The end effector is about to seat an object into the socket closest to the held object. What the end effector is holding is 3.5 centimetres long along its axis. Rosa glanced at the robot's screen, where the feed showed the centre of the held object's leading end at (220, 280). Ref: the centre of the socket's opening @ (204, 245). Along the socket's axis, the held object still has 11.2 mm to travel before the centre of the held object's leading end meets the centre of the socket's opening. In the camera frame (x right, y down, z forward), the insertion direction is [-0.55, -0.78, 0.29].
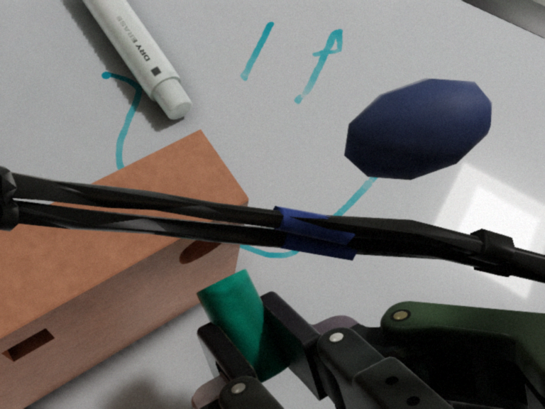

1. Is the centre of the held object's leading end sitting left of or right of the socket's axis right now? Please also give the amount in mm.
1.7 mm left

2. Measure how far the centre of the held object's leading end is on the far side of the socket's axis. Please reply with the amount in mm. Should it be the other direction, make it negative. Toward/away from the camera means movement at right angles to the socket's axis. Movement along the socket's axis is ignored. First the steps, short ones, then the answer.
Leading end at (220, 280), socket at (204, 245)
Gap along the axis ≈ 11.2 mm
Pushed straight in, it lands at (203, 253)
Its miss has a component of 5.9 px farther from the camera
Scale that way ≈ 0.86 px/mm
Offset = 5.9 / 0.86 = 6.9 mm
=> +6.9

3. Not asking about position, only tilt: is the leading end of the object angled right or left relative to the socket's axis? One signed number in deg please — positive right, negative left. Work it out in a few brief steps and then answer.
Leading end at (220, 280)
30 mm back along its center line: (260, 362)
If it were straight, that would be at (270, 356)
The difference has a component of 11.4 px left
At about 3.1 px/mm, that's 11.4 / 3.1 = 3.7 mm
Its rear end leans asin(3.7 / 30) = 7° that way, so its leading end points right
=> +7

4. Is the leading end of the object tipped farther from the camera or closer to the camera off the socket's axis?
Closer
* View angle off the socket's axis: 73°
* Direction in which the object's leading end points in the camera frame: [-0.45, -0.89, 0.08]
